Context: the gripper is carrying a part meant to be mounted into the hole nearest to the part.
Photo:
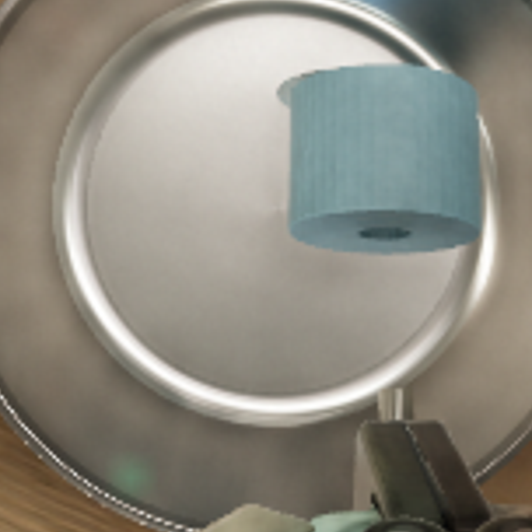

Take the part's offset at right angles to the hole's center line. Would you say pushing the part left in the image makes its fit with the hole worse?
No
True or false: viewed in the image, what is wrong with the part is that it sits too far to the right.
True
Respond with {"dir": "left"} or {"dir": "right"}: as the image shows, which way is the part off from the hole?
{"dir": "right"}
